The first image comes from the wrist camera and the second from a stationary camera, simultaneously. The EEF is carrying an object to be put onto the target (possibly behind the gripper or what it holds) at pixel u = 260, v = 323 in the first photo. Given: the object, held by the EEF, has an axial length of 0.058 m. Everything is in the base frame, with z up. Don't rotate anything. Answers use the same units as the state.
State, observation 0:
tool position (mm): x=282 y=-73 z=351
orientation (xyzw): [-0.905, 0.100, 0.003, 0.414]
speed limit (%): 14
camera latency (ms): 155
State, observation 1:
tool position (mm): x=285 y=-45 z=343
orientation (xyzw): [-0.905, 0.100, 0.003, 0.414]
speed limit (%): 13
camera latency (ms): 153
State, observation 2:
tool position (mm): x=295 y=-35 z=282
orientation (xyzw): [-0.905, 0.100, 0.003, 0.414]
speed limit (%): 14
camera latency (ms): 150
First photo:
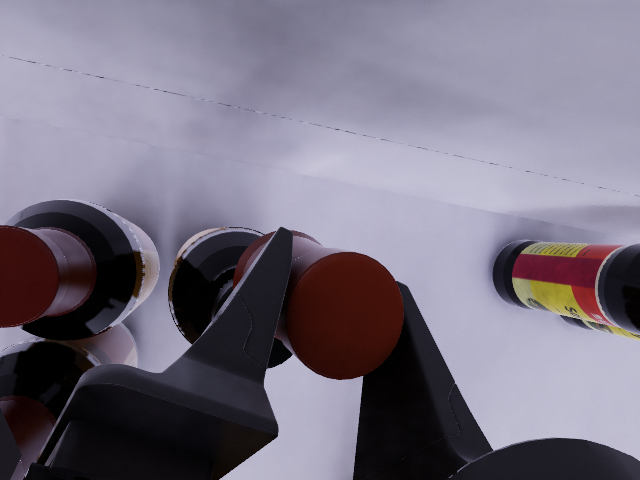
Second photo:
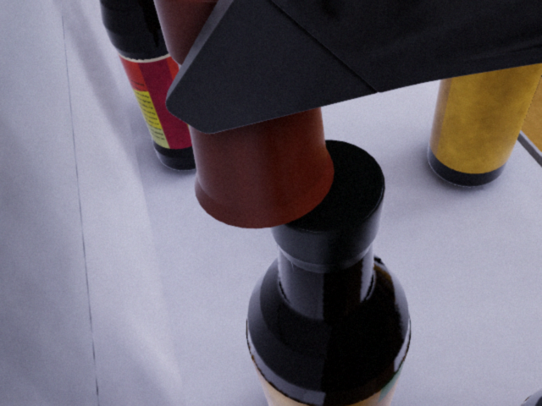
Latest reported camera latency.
150 ms
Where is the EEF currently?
x=295 y=-35 z=282
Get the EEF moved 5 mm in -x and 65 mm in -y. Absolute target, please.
x=290 y=-100 z=282
